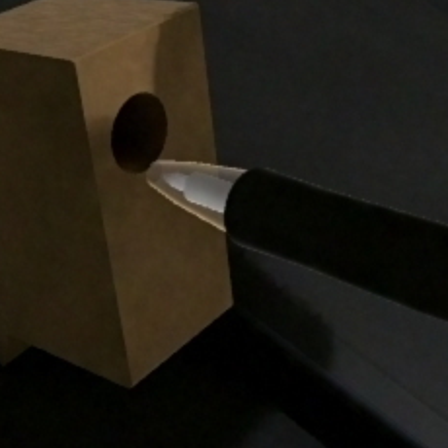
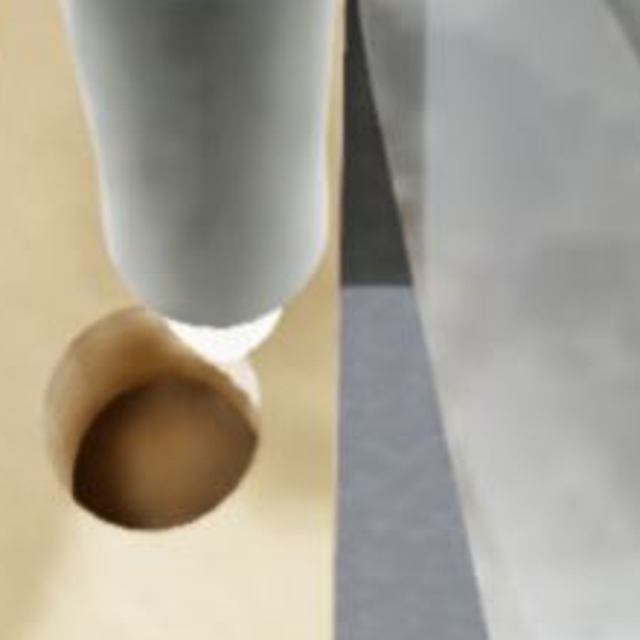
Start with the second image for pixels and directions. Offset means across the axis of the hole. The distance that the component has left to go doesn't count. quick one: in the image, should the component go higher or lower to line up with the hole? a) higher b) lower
b
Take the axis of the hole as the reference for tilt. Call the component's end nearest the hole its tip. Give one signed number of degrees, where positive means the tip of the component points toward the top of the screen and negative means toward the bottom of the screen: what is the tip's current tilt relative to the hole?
-4
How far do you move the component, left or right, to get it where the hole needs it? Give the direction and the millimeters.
4.5 mm left
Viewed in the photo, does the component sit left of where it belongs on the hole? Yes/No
No
